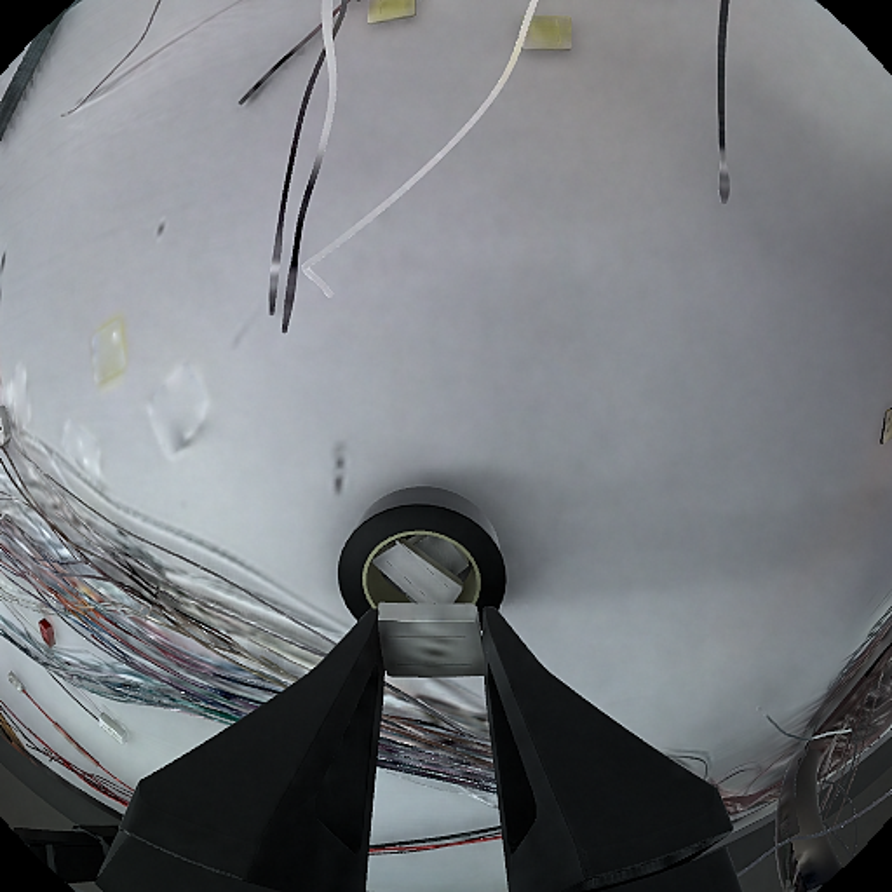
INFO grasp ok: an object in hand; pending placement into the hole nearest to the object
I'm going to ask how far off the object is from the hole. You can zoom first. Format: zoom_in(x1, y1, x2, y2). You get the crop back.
zoom_in(310, 470, 560, 720)
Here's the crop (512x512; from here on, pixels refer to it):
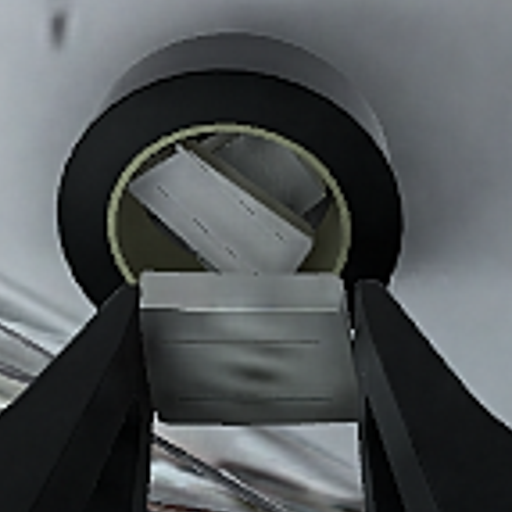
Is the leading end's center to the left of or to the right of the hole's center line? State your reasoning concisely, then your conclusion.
Leading end at (253, 330), hole at (228, 235)
Gap along the axis ≈ 26.4 mm
Pushed straight in, it lands at (258, 235)
Its miss has a component of 30.5 px to the right
Scale that way ≈ 6.19 px/mm
Offset = 30.5 / 6.19 = 4.9 mm
Answer: Right
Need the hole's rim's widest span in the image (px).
227
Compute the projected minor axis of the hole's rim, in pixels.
193
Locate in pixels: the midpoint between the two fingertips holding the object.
(252, 318)
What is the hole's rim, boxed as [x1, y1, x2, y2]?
[116, 130, 343, 325]
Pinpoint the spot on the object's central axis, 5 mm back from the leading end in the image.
(253, 354)
